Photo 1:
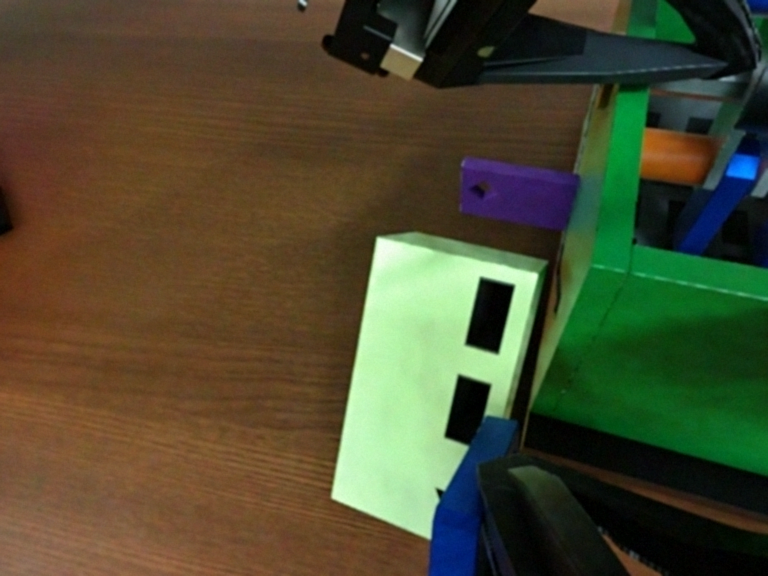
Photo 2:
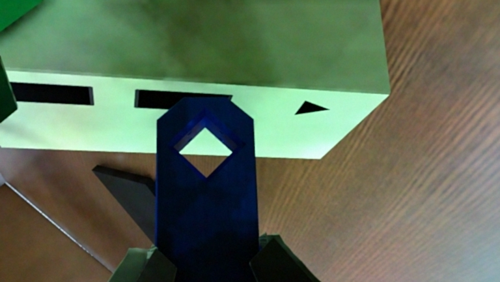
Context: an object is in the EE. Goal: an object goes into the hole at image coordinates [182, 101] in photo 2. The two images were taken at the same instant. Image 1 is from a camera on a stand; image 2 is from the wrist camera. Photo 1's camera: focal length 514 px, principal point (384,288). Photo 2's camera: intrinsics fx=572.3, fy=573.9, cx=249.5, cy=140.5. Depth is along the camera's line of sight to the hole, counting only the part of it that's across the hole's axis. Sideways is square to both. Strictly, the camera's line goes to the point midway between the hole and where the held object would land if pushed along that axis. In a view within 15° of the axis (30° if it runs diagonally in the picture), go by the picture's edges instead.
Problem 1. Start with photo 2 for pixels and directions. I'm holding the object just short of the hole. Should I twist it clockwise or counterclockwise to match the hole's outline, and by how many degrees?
Clockwise, 7.6 degrees.
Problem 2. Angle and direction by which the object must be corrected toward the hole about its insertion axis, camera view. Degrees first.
7.6° clockwise
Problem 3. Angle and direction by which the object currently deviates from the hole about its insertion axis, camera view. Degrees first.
7.6° counterclockwise
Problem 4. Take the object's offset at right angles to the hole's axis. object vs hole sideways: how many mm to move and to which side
4.5 mm, left
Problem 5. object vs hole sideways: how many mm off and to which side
4.5 mm, right
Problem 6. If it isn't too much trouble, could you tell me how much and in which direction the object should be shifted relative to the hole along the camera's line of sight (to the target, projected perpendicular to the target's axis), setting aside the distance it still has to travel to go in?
11.2 mm away from the camera
